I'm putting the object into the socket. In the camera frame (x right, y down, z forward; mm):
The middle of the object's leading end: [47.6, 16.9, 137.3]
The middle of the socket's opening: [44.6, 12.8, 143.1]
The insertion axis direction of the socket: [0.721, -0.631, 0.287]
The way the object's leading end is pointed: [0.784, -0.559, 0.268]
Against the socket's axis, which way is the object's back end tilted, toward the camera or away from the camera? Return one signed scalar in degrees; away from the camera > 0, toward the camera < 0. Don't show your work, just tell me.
-1
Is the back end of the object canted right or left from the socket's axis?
left
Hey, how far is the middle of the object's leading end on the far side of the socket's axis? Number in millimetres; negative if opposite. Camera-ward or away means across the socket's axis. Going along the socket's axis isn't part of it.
-4
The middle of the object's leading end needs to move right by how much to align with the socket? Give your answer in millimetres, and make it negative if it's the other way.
-6
